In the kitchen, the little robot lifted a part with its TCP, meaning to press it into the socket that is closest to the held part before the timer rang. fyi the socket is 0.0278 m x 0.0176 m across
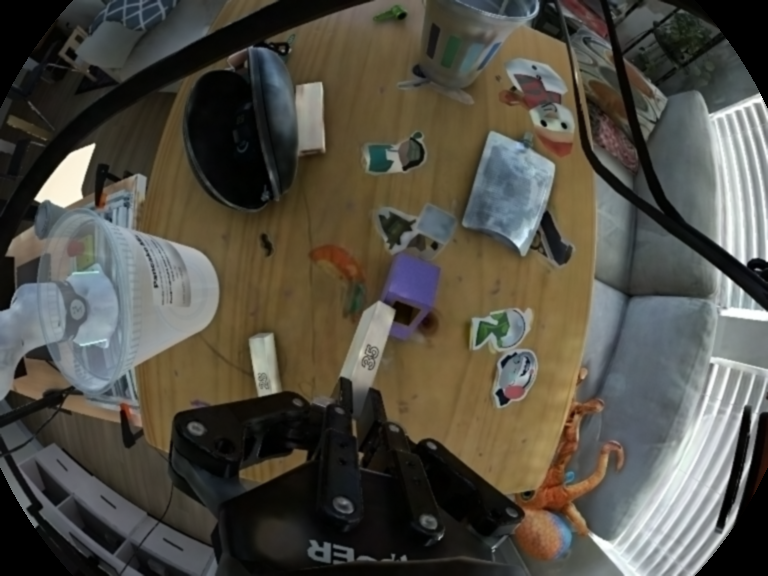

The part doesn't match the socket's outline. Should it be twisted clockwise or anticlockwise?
anticlockwise
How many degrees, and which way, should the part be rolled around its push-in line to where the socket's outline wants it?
16.0° counterclockwise.
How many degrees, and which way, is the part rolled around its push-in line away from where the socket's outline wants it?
16.0° clockwise.
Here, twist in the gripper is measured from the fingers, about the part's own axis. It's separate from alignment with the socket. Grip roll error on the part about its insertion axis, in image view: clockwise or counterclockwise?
clockwise
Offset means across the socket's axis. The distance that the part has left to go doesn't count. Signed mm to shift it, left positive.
-16.0 mm
